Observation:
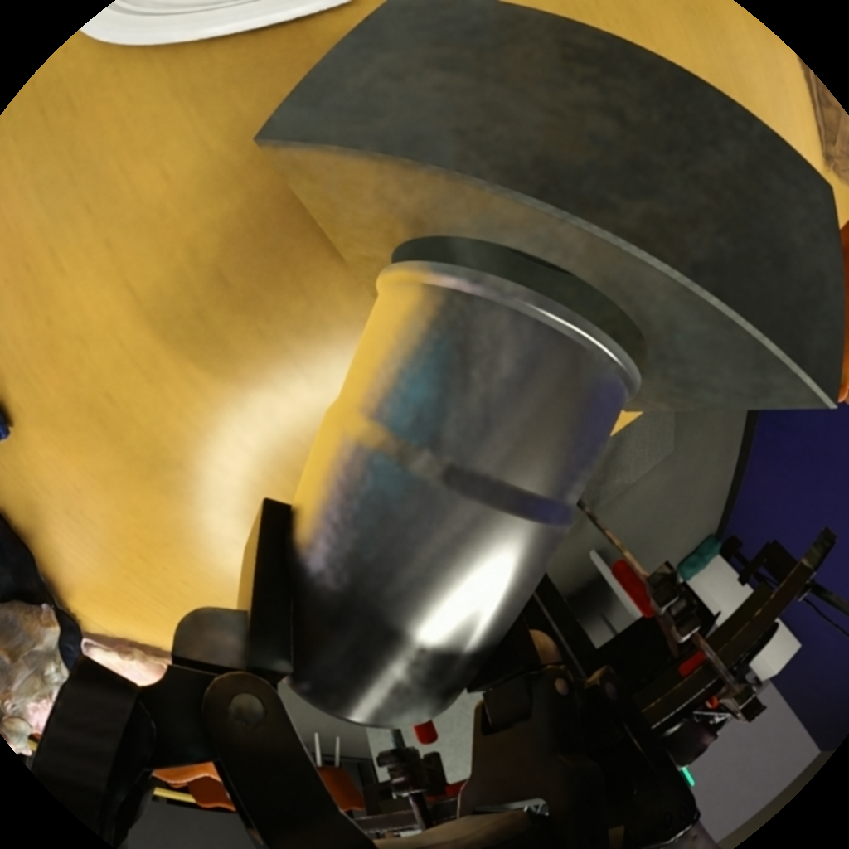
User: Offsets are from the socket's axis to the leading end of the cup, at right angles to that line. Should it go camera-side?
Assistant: No.
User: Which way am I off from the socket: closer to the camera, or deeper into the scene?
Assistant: Closer to the camera.
